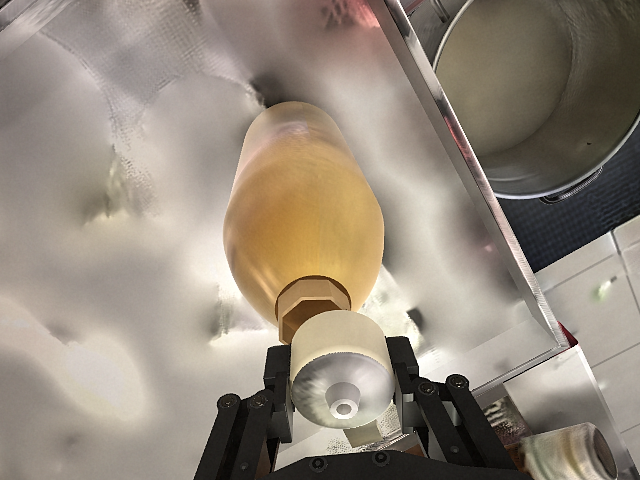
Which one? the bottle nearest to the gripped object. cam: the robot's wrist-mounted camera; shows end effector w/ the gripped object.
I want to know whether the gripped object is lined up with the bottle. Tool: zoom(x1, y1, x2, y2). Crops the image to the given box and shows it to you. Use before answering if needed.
zoom(260, 260, 430, 430)
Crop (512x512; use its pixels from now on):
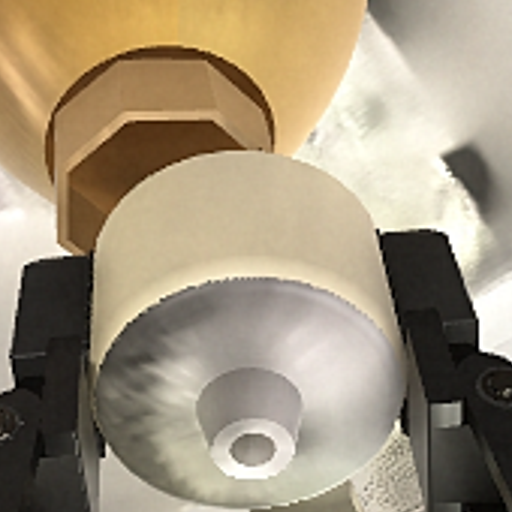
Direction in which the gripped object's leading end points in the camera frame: [-0.01, -0.43, 0.90]
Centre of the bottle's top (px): (166, 203)
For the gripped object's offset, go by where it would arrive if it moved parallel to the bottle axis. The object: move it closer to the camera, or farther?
Closer
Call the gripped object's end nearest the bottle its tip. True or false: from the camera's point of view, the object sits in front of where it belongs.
False
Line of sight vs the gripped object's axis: 39°
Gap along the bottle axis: 11 mm
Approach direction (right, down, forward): [-0.10, -0.43, 0.90]
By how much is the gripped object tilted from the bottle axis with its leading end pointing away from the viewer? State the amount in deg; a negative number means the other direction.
+1
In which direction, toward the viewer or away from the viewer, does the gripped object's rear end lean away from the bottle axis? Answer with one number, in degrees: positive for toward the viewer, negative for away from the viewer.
+1
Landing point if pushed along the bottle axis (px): (226, 214)
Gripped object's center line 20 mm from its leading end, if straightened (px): (261, 376)
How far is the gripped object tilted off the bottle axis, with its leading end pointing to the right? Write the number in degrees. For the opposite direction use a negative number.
+5
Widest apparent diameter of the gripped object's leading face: 288 px
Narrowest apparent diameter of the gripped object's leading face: 231 px
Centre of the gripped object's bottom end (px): (237, 265)
